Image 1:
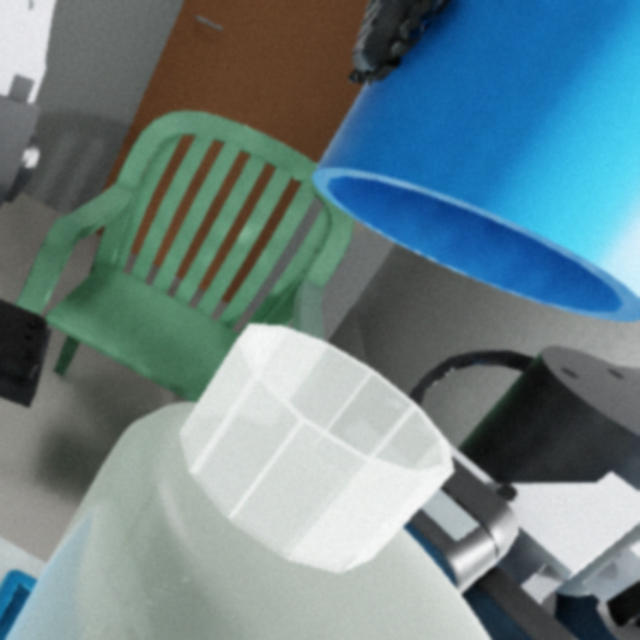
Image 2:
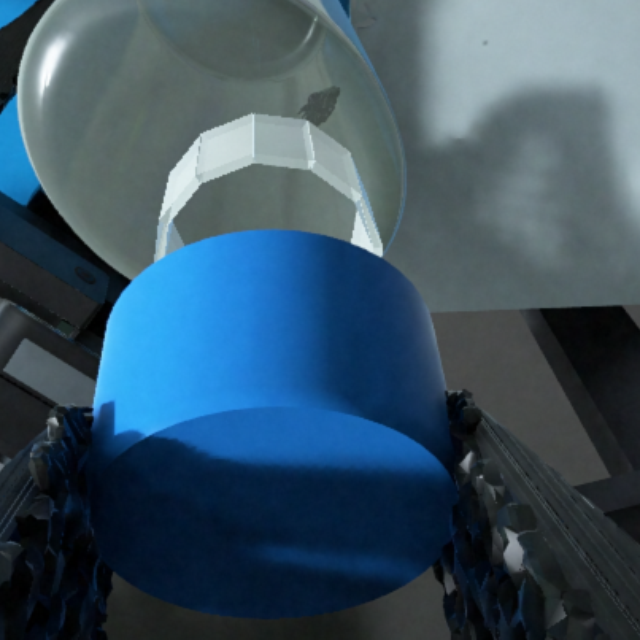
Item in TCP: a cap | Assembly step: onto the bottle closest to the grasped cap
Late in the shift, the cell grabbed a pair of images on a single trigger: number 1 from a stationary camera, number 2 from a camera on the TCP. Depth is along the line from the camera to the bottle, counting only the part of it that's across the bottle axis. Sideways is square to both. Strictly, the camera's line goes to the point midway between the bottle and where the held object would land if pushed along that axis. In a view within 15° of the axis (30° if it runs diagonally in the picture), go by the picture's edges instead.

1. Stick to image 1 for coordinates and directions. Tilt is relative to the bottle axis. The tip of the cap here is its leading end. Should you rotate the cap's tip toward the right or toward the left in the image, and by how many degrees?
Toward the left, 5°
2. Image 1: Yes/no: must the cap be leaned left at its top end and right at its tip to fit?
no
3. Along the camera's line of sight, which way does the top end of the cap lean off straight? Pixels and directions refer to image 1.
Away from the camera
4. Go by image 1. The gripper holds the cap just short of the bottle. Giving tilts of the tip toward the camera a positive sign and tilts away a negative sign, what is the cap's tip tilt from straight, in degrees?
+16°
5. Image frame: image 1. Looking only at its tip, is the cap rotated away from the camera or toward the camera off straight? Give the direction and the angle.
Toward the camera, 16°
